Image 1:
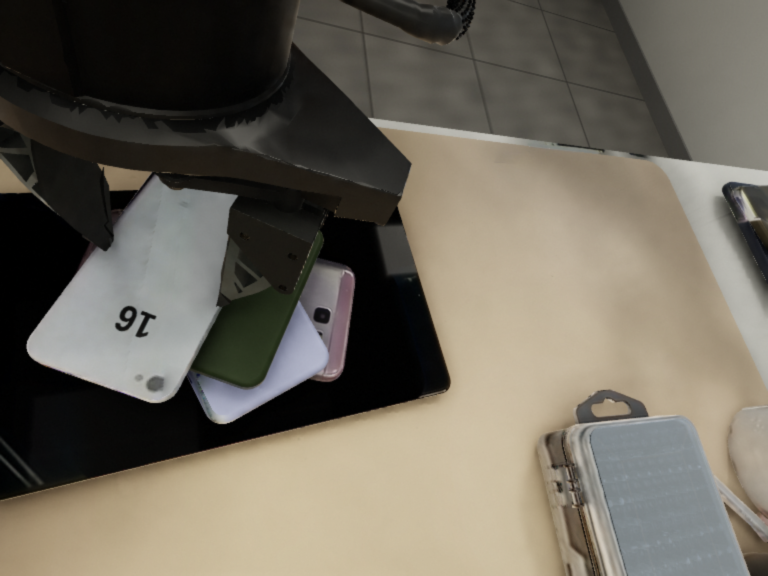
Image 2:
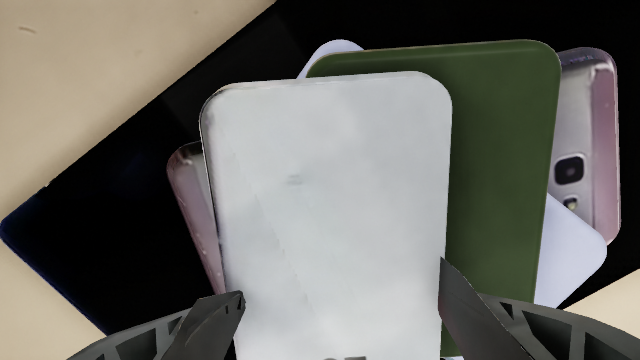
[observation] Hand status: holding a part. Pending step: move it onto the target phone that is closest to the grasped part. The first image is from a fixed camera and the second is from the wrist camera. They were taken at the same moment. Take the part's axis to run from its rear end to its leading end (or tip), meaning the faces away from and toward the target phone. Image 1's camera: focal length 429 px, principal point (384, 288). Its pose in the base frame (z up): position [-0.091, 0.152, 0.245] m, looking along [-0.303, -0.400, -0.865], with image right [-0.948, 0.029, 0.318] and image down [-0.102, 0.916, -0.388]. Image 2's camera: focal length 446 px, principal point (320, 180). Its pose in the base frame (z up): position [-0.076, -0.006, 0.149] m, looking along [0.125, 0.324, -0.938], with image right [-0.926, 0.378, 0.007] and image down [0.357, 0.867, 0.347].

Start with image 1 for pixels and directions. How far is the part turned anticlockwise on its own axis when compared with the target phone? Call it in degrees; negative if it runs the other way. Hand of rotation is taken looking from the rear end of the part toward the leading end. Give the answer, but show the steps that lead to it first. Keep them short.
Across its leading end, its midline runs from (105, 247) to (227, 297)
Matched to the target phone, that would run from (105, 247) to (227, 297)
So it's rolled about 0°
Answer: 0

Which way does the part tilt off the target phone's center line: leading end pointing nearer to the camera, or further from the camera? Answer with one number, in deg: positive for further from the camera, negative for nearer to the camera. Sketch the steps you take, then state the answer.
Leading end at (167, 273)
10 mm back along its center line: (165, 264)
If it were straight, that would be at (165, 263)
The difference has a component of 0.4 px nearer to the camera
At about 1.98 px/mm, that's 0.4 / 1.98 = 0.2 mm
Its rear end leans asin(0.2 / 10) = 1° that way, so its leading end points further from the camera
Answer: +1

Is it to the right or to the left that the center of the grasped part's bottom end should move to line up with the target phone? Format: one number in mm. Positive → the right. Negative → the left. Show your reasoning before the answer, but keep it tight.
Leading end at (167, 273), target phone at (236, 277)
Gap along the axis ≈ 3.0 mm
Pushed straight on, it lands at (168, 275)
Its miss has a component of 66.8 px to the left
Scale that way ≈ 2.2 px/mm
Offset = 66.8 / 2.2 = 30.4 mm
Answer: +30.4

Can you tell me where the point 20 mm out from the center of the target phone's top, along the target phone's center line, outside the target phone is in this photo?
(236, 260)

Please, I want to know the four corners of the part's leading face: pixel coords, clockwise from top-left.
(167, 161), (273, 209), (167, 409), (24, 358)

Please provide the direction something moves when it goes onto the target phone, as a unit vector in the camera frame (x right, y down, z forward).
[-0.32, 0.39, 0.86]

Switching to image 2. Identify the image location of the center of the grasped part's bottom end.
(333, 275)

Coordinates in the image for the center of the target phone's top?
(430, 226)

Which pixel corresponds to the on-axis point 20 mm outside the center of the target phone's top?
(450, 263)

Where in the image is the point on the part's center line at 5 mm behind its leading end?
(334, 285)

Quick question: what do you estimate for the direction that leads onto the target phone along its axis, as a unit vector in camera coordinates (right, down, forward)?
[-0.01, -0.35, 0.94]

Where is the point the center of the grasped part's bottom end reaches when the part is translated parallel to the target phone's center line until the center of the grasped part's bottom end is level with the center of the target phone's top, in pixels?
(333, 269)
